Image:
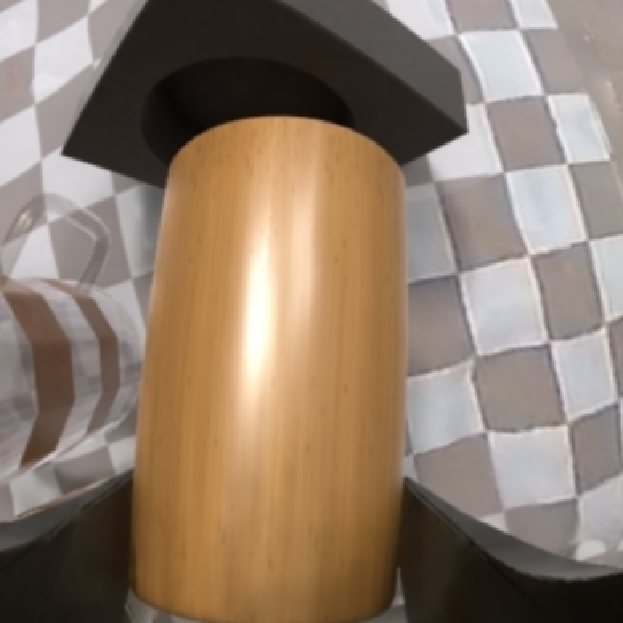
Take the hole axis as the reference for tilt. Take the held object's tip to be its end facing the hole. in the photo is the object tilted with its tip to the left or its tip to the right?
left
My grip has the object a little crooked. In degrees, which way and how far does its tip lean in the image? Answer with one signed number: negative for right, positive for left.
1.7°
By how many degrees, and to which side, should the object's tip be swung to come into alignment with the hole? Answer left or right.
1.7 degrees, right
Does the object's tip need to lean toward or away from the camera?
It needs to lean away from the camera.
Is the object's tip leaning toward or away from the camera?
It's leaning toward the camera.
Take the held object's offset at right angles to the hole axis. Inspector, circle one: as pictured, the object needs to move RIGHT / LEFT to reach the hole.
Left
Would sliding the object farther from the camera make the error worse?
No
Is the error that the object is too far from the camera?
No
